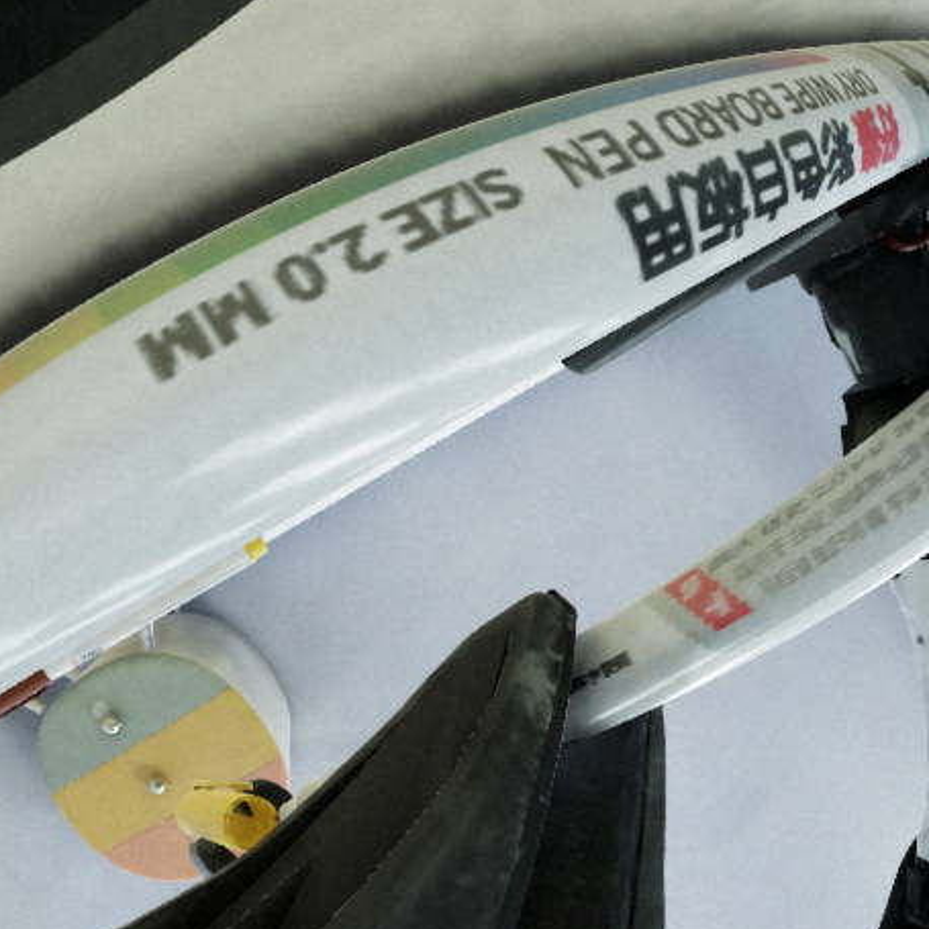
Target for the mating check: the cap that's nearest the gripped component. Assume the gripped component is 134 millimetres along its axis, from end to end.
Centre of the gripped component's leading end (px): [276, 819]
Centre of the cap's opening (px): [251, 823]
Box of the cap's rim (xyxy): [227, 799, 275, 848]
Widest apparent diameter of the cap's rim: 49 px
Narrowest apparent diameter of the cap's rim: 47 px
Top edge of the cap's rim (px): [255, 799]
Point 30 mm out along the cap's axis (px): [317, 835]
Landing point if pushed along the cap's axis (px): [264, 817]
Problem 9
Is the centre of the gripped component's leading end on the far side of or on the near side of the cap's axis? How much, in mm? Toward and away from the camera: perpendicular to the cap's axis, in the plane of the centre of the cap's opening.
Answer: Far side, 2.3 mm
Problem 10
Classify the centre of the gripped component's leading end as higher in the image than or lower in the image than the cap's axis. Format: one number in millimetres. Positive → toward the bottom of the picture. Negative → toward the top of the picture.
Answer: -1.6
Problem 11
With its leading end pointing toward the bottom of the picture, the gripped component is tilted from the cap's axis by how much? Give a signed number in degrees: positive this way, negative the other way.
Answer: 15
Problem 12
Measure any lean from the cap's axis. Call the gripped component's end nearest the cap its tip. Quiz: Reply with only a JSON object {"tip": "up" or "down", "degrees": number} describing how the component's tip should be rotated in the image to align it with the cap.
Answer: {"tip": "up", "degrees": 15}
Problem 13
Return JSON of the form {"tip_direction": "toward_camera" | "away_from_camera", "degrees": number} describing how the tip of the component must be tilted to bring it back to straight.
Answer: {"tip_direction": "away_from_camera", "degrees": 7}
